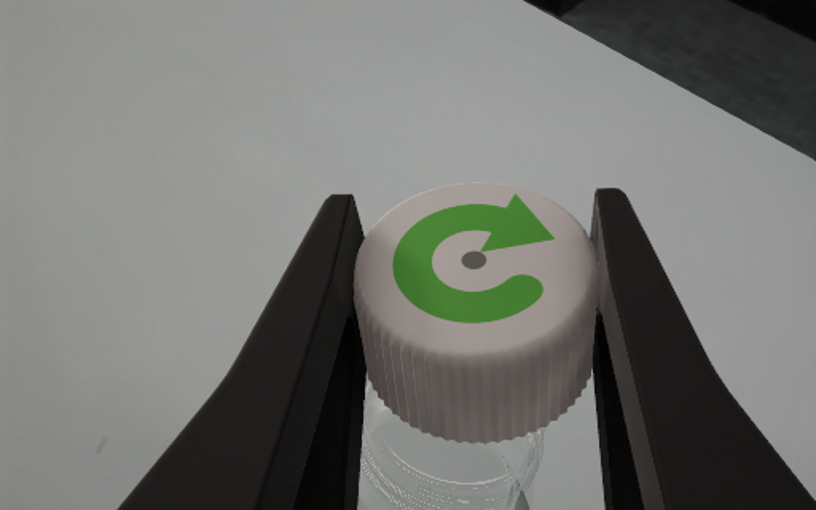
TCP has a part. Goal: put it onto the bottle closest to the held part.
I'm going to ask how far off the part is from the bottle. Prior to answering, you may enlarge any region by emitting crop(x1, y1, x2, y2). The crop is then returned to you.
crop(250, 170, 590, 510)
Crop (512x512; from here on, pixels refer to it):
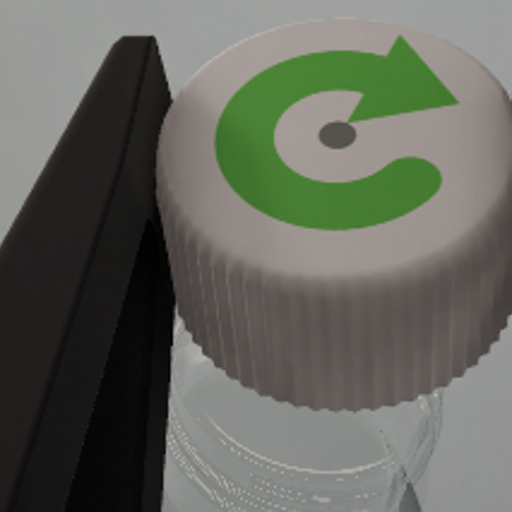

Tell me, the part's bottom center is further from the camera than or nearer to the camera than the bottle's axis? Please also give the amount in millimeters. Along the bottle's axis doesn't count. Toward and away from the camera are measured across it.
1 mm further

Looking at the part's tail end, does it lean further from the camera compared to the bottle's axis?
No

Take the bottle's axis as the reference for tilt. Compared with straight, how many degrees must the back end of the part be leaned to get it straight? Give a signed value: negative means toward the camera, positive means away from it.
+5°

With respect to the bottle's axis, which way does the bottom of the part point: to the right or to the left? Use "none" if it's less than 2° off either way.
Right

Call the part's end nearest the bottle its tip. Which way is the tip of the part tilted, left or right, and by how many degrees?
Right, 13 degrees
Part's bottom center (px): [344, 263]
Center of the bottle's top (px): [307, 357]
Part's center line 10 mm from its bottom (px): [340, 190]
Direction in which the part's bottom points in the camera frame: [0.08, 0.69, 0.72]
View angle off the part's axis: 38°
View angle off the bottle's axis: 37°
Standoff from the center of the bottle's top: 14 mm
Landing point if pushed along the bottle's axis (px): [314, 354]
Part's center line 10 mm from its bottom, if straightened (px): [368, 189]
